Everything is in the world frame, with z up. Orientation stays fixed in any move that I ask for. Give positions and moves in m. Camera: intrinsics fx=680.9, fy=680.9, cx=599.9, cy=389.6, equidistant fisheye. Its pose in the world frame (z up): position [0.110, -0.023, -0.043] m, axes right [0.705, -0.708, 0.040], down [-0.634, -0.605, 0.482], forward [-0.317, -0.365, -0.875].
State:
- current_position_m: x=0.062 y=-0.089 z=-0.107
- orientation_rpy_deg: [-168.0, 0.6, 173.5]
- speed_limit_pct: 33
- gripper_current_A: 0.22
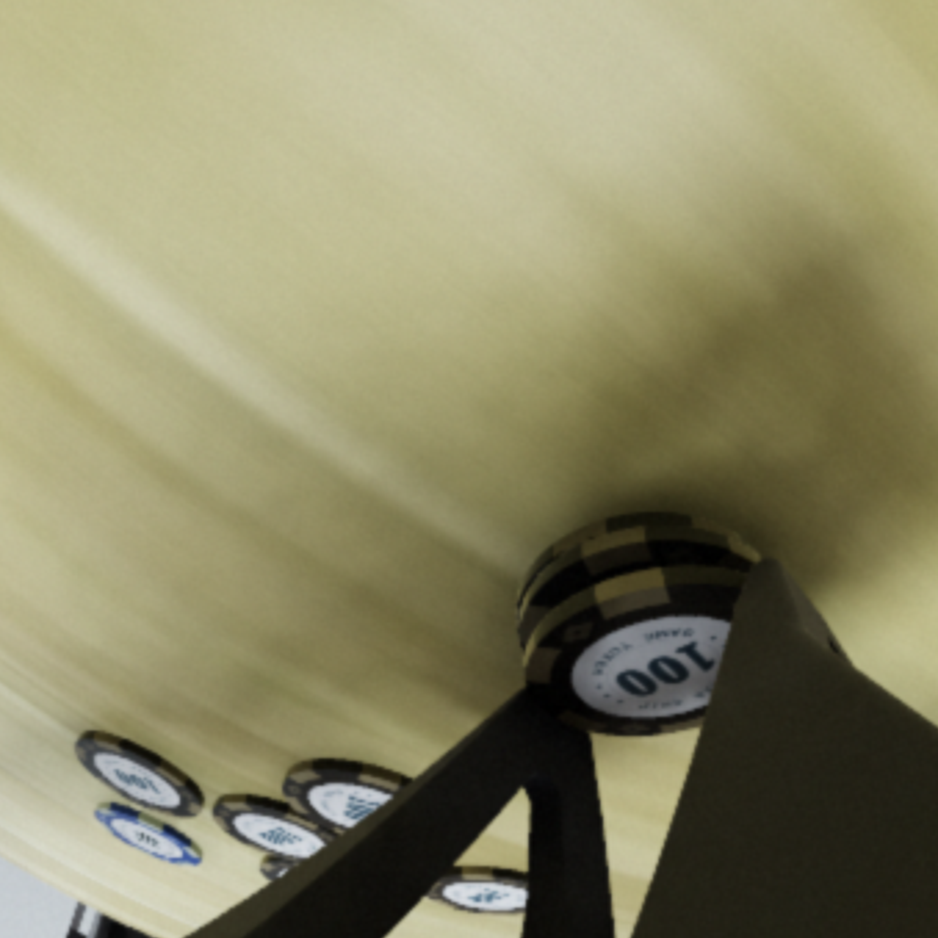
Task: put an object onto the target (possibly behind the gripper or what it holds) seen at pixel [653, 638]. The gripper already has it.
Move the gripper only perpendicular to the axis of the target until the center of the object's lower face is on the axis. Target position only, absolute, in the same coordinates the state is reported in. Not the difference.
x=0.062 y=-0.088 z=-0.107
